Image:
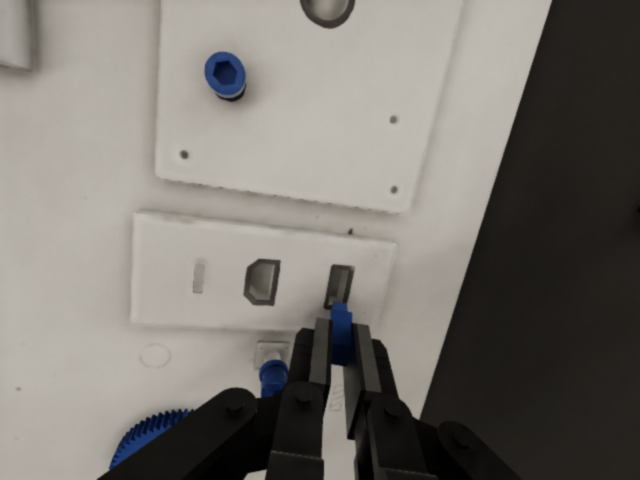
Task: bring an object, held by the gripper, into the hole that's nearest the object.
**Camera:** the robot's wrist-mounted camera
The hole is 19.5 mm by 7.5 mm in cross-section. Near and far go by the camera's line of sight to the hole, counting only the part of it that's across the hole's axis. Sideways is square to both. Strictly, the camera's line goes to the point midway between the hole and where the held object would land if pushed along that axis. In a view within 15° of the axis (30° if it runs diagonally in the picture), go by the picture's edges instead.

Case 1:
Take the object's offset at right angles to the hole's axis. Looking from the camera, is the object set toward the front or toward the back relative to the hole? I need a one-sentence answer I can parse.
It is set toward the back.
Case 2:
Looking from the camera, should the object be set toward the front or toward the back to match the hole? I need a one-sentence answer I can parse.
It should be set toward the front.
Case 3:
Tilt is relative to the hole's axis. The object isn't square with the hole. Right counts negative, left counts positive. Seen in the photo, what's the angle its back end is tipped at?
12°
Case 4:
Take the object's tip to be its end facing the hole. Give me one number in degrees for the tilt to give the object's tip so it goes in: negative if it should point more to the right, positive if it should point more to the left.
+12°
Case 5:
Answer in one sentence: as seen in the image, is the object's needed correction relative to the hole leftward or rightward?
Its needed correction is rightward.
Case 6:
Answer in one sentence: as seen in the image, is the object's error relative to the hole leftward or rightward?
Its error is leftward.
